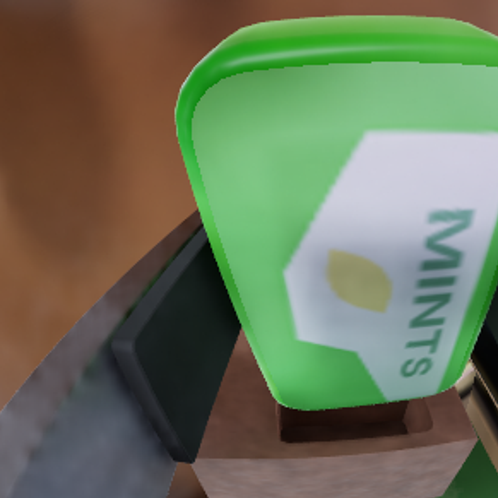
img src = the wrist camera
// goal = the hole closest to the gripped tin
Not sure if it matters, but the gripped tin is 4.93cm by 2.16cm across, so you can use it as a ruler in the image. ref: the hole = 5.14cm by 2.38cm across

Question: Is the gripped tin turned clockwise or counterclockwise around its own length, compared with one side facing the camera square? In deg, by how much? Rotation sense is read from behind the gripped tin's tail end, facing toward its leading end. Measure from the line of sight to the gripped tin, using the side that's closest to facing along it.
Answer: 7° counterclockwise
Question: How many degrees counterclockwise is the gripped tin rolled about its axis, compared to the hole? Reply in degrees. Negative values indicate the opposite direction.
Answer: -2
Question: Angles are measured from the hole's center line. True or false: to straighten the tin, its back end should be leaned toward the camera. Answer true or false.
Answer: false
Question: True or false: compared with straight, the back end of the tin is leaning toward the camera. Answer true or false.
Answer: true
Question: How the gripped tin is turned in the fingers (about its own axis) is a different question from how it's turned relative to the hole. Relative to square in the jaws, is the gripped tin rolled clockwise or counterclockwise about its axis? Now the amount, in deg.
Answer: 6° counterclockwise
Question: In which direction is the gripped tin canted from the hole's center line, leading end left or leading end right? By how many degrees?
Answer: 5° right
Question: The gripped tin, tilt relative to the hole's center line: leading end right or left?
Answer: right
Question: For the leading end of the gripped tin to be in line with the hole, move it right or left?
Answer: left
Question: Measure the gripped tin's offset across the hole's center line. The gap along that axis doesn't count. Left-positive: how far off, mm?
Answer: -1.5 mm
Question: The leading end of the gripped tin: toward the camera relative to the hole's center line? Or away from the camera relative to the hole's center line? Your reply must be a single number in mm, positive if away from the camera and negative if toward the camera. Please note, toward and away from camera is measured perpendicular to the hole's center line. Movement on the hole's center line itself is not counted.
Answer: -4.6
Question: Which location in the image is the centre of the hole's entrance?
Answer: (353, 409)
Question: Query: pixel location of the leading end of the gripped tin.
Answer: (364, 374)
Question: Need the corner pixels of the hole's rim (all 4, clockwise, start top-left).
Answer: (275, 385), (417, 378), (436, 430), (277, 443)
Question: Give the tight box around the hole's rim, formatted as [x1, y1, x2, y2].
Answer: [275, 378, 436, 443]
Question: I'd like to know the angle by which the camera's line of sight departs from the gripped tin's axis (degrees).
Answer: 29
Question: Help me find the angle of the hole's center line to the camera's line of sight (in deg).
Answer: 37
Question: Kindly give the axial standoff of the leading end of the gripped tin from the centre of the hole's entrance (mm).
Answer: 23.6
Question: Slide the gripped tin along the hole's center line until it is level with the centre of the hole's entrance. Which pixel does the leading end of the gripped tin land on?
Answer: (356, 421)
